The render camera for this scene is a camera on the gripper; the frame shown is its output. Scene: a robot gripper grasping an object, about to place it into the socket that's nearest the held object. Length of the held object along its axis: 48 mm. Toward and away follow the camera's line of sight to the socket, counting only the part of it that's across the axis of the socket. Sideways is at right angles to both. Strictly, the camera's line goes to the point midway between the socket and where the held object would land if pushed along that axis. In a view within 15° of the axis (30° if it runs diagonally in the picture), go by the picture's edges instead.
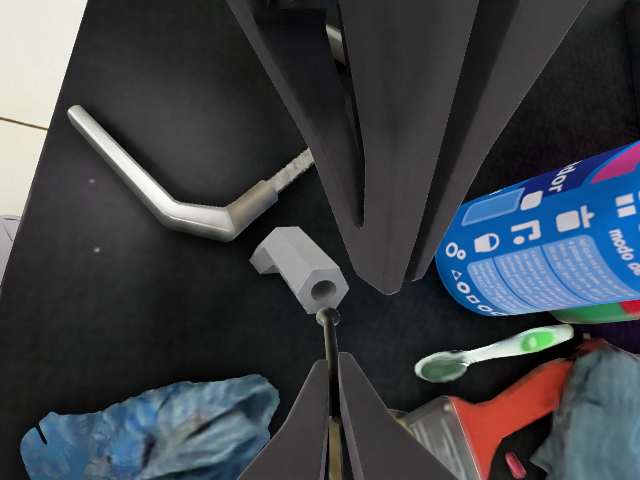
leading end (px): (328, 315)
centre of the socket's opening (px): (323, 291)
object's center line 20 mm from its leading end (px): (329, 350)
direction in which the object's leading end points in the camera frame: [0.00, -0.34, 0.94]
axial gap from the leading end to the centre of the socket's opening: 2.8 mm
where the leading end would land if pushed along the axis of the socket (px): (325, 311)
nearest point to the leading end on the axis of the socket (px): (326, 294)
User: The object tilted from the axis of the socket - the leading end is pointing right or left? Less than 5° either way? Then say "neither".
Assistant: right
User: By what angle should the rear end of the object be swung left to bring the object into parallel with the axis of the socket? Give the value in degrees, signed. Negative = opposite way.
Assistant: -17
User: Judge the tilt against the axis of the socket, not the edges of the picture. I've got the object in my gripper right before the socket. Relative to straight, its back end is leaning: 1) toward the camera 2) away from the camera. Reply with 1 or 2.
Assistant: 1
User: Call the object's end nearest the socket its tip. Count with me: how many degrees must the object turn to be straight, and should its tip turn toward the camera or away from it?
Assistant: 14 degrees, toward the camera.
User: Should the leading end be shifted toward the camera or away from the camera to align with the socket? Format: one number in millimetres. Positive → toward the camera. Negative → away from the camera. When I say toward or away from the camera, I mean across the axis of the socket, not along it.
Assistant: 7.0
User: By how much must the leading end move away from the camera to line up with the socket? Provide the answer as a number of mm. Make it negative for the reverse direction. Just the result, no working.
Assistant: -7.0
